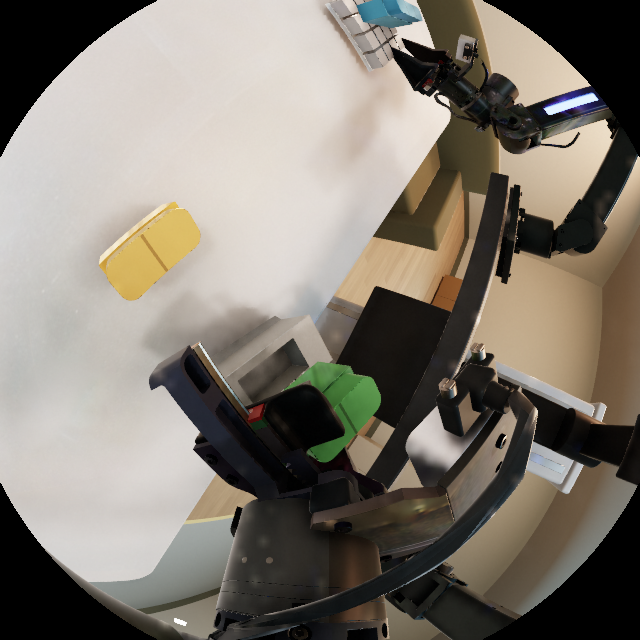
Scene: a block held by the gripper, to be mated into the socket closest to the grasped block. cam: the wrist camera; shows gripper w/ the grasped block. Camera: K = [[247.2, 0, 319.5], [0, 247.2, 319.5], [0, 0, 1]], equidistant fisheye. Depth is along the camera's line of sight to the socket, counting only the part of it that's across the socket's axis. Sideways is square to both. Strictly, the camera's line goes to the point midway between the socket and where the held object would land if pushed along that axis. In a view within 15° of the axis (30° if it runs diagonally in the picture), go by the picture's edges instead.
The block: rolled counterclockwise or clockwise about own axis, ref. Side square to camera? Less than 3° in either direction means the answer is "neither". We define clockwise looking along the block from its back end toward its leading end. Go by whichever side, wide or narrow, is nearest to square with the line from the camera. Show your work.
Across its leading end, its midline runs from (269, 425) to (326, 375)
Square to the camera, that would run from (283, 435) to (314, 364)
So it's rolled about 29° clockwise
Final answer: clockwise
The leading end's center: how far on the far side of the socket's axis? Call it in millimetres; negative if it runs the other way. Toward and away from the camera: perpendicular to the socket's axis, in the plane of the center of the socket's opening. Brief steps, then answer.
Leading end at (299, 399), socket at (276, 373)
Gap along the axis ≈ 25.9 mm
Pushed straight in, it lands at (282, 394)
Its miss has a component of 11.4 px away from the camera
Scale that way ≈ 1.01 px/mm
Offset = 11.4 / 1.01 = 11.3 mm
Final answer: 11.3
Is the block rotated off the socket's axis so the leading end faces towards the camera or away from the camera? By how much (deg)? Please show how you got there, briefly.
If it were straight, the block would be seen about 36° from end-on
It's seen about 34° from end-on
Its back end leans 36 - 34 = 2° towards the camera, so its leading end points away from the camera
Final answer: away, 2°
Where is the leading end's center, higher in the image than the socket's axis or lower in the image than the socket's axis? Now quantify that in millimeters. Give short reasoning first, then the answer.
Leading end at (299, 399), socket at (276, 373)
Gap along the axis ≈ 25.9 mm
Pushed straight in, it lands at (282, 394)
Its miss has a component of 18.6 px down in the image
Scale that way ≈ 1.16 px/mm
Offset = 18.6 / 1.16 = 16.0 mm
Final answer: lower, 16.0 mm
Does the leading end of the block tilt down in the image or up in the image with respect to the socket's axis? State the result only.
up
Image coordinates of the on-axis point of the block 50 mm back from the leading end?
(341, 416)
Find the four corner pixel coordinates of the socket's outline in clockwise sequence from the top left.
(237, 381), (293, 337), (309, 366), (258, 411)
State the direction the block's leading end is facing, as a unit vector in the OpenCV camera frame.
[-0.58, 0.05, 0.81]
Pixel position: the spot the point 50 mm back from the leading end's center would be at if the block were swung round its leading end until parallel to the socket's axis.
(345, 412)
